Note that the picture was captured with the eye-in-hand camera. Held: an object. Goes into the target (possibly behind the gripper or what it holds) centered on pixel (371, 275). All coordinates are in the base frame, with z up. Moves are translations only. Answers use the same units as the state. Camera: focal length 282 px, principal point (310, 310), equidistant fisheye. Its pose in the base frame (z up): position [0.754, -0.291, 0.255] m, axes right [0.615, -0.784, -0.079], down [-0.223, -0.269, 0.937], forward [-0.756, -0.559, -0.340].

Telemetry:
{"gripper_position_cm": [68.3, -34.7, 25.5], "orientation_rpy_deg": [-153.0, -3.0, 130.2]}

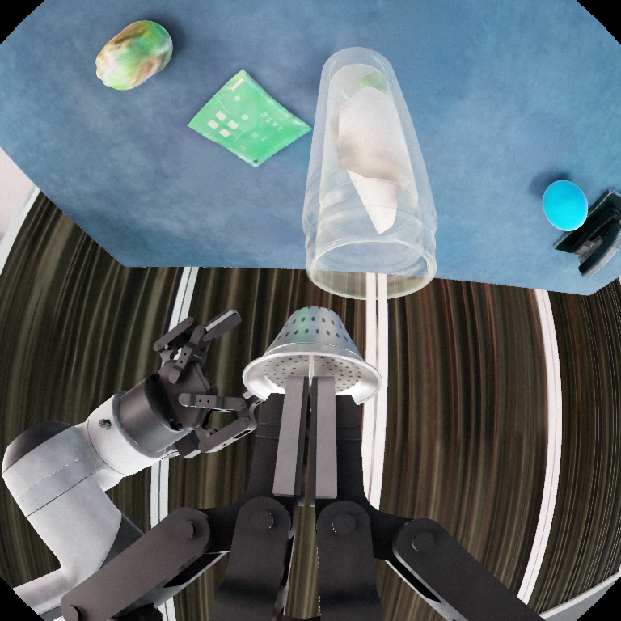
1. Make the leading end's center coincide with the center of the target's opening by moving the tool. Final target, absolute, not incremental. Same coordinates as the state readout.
[69.6, -36.4, 23.2]

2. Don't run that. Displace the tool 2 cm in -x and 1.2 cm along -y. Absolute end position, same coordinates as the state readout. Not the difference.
[66.3, -35.9, 25.5]

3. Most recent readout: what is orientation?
[-153.0, -3.0, 130.2]
